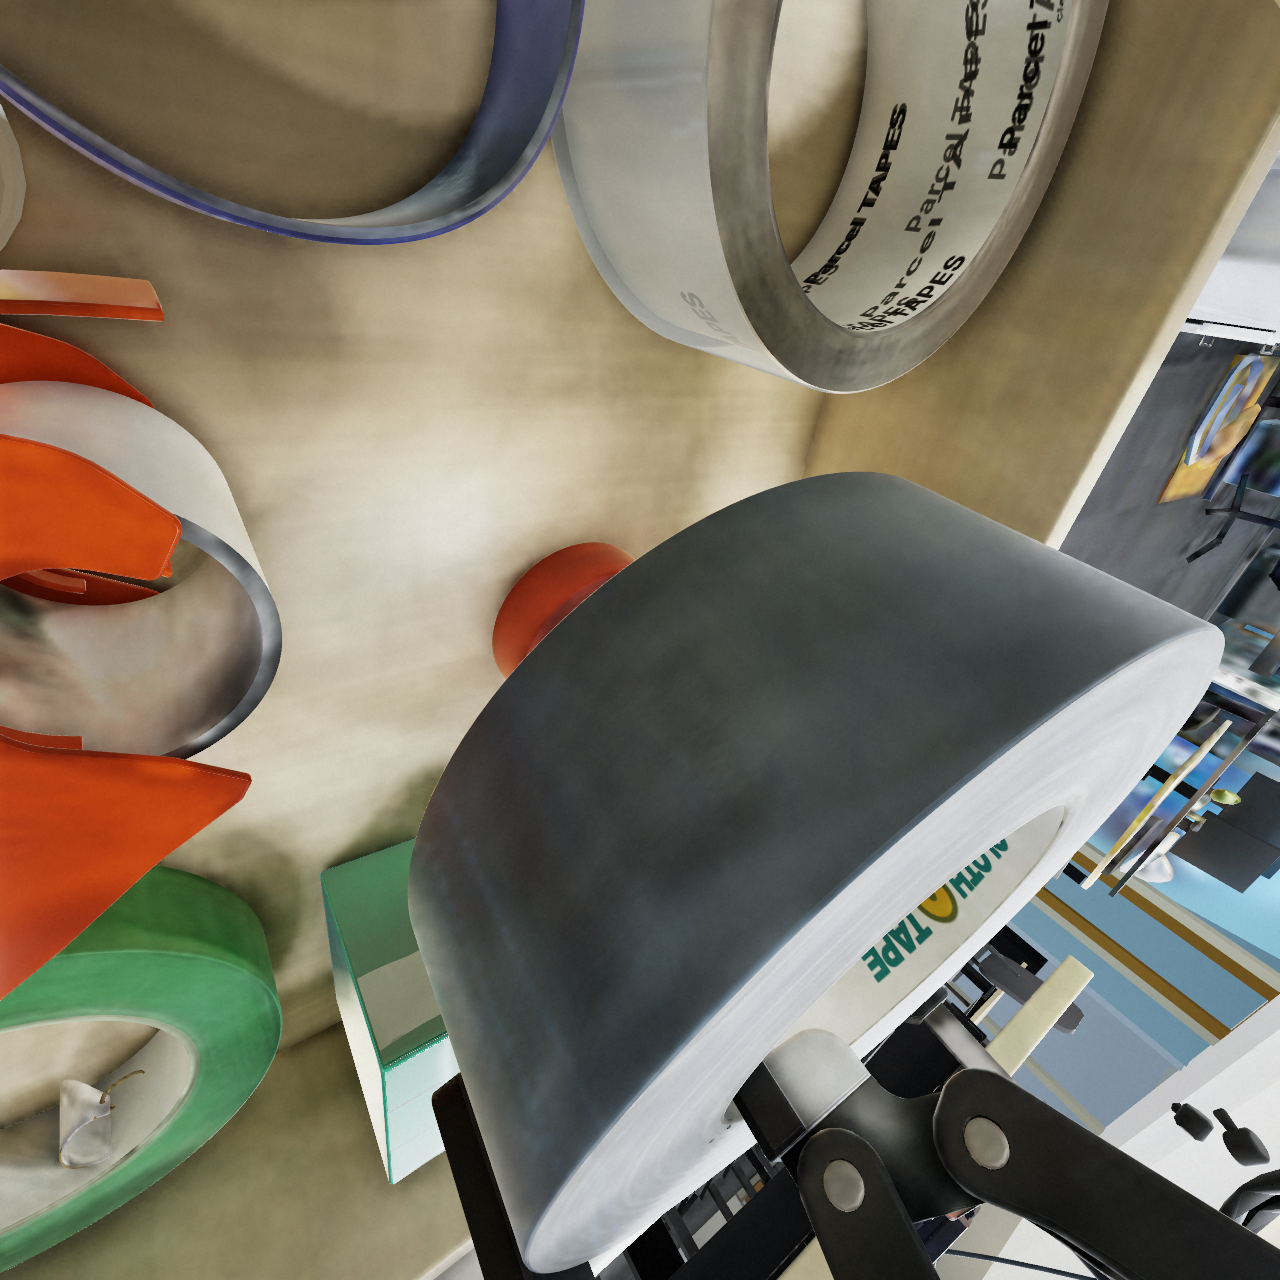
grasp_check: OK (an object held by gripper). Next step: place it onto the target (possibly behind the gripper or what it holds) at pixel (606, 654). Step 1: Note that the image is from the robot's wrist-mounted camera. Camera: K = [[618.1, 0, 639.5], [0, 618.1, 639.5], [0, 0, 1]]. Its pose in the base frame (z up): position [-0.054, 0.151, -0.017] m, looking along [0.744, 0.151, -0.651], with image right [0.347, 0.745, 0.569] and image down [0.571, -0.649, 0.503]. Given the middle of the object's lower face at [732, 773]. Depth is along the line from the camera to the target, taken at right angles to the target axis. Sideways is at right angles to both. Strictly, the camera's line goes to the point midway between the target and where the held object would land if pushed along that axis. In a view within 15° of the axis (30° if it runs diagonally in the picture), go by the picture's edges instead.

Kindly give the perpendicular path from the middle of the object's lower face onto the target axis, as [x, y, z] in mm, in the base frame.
[5.2, 0.2, 0.0]
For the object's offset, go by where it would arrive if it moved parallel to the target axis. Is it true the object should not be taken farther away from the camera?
No
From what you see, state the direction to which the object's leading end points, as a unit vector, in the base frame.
[-0.02, 0.07, -1.00]
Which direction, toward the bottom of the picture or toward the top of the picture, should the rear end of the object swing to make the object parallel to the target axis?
Up
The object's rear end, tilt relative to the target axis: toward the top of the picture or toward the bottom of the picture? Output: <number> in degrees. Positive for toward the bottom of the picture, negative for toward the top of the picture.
4
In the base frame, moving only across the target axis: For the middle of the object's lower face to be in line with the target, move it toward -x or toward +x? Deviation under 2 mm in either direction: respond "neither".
+x
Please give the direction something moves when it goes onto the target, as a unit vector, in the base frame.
[0.00, 0.00, -1.00]
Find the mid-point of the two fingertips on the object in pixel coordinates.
[566, 1006]
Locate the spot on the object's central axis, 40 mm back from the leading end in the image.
[869, 928]
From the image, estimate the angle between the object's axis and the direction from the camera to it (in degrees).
64°
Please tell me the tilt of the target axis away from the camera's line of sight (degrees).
48°
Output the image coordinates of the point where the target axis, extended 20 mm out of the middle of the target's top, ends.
[646, 693]
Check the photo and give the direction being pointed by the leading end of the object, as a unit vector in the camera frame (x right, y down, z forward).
[-0.52, -0.56, 0.65]
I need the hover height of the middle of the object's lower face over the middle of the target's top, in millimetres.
56.2 mm
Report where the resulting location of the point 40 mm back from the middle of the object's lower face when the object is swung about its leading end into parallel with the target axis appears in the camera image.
[880, 916]
